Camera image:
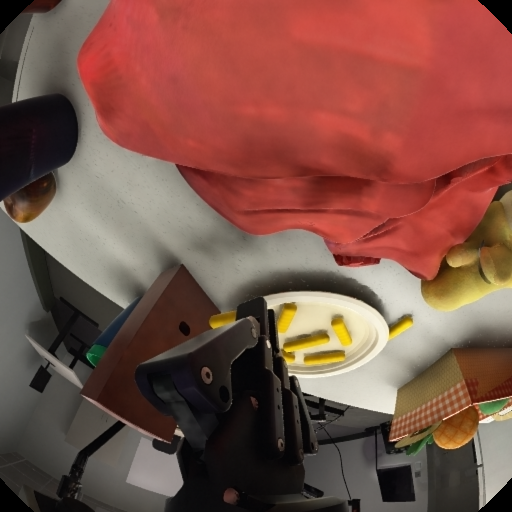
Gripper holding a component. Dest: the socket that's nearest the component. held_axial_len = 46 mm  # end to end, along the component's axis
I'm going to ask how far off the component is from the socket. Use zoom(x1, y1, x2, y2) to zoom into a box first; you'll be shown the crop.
zoom(160, 280, 260, 380)
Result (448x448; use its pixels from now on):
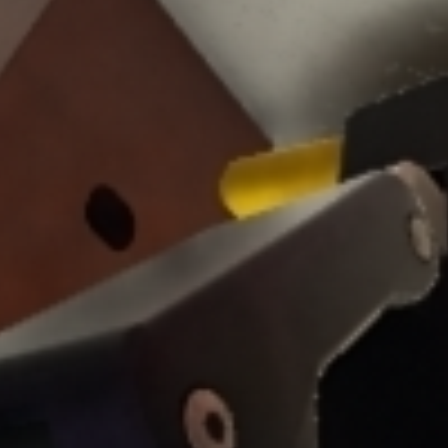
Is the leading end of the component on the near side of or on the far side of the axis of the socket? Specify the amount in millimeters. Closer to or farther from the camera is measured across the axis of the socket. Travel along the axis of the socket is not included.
4.5 mm to the far side
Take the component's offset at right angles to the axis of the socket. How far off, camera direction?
4.5 mm too far from the camera.
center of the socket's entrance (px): [111, 218]
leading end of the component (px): [234, 196]
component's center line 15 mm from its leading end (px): [302, 181]
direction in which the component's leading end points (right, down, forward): [-0.87, 0.31, 0.37]
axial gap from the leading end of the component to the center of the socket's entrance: 27.1 mm
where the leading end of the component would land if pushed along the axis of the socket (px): [127, 214]
